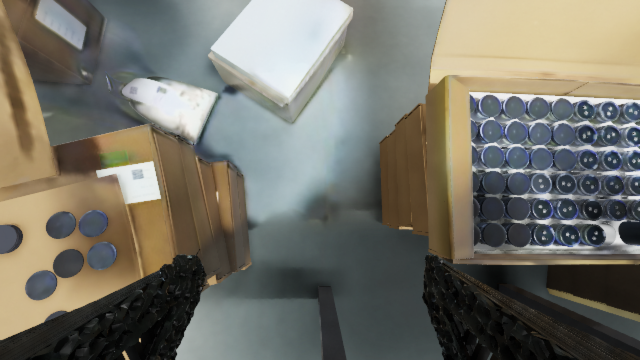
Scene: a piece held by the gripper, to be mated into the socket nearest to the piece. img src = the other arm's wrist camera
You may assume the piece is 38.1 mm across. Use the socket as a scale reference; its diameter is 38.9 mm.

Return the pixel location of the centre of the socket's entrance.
(605, 234)
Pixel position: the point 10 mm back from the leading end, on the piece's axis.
(635, 232)
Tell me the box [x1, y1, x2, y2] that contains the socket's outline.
[595, 222, 616, 244]
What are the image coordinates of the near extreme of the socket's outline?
(595, 232)
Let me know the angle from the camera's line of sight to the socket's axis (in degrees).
54
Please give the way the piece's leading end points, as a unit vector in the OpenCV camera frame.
[-0.15, 0.16, 0.98]
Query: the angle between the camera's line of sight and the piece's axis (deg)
62
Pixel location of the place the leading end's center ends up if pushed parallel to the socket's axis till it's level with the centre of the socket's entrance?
(609, 230)
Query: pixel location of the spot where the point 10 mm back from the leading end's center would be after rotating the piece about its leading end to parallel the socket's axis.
(635, 233)
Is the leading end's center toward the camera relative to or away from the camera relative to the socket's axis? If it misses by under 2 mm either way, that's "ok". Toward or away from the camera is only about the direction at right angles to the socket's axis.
Away
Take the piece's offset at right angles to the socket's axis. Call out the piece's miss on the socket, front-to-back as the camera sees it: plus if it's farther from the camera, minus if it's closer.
+8 mm
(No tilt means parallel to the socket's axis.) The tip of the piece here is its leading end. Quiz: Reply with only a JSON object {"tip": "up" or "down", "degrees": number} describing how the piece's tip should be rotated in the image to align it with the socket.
{"tip": "up", "degrees": 6}
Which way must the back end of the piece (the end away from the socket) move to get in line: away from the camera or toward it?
Toward it
